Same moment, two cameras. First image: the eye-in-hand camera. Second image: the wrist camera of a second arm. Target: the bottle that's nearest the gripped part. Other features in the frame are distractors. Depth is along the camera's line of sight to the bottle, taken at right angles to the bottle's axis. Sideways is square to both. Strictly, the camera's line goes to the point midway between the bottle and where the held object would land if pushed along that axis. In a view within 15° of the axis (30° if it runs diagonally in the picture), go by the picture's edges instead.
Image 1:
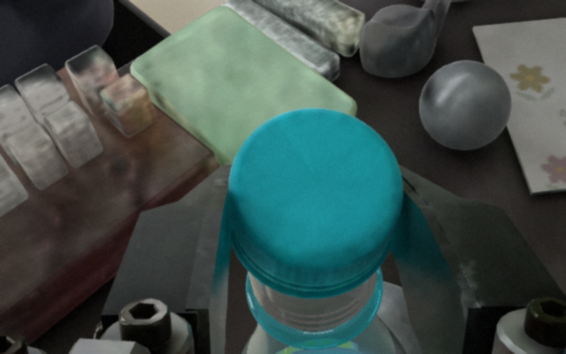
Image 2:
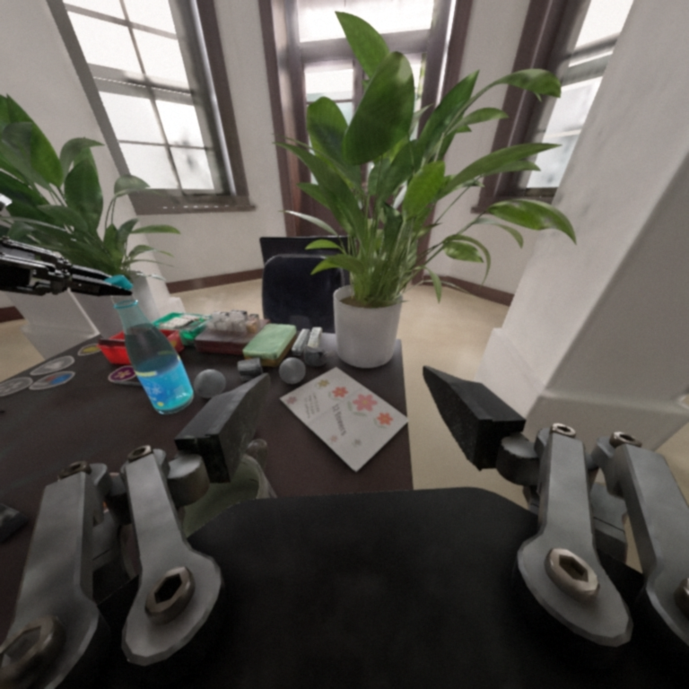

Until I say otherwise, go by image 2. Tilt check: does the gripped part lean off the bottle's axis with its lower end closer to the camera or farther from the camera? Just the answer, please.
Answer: Farther

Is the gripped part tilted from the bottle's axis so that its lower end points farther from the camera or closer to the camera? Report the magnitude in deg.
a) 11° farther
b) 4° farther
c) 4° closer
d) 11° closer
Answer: b

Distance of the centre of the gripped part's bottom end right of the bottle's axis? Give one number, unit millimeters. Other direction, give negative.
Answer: +2.8

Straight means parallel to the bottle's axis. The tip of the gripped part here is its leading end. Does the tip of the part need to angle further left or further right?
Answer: Further left

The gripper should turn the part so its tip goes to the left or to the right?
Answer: So the tip goes to the left.
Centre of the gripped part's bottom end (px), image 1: [310, 216]
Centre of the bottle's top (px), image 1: [310, 246]
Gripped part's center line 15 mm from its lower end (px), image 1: [316, 186]
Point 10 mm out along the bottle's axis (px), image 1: [308, 218]
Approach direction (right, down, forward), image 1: [0.08, 0.59, 0.80]
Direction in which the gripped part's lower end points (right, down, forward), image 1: [-0.02, 0.40, 0.92]
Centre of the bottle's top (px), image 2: [120, 294]
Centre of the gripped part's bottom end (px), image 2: [121, 290]
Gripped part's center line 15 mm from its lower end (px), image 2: [113, 281]
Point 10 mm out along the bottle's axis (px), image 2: [117, 287]
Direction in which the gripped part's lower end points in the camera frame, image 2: [0.11, 0.70, 0.70]
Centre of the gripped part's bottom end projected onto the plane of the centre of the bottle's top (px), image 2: [123, 293]
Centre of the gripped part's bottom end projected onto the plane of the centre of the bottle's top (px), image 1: [312, 233]
